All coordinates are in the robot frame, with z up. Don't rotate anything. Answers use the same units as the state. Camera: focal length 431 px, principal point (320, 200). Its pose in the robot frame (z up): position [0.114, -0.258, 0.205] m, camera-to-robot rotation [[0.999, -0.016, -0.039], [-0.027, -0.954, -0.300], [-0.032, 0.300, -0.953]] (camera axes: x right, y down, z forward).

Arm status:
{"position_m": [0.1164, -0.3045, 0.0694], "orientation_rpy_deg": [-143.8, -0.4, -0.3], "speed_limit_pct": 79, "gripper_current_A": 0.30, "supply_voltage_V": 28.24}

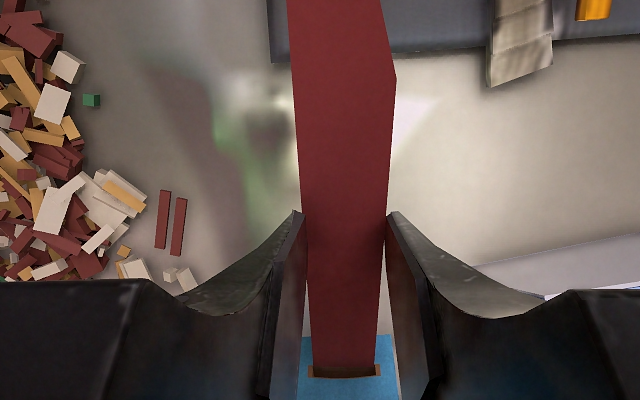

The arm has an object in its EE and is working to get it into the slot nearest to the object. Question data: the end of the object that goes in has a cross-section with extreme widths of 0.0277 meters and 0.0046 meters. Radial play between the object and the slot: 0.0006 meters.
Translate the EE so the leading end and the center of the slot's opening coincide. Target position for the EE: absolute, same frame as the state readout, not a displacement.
[0.1165, -0.3092, 0.0694]
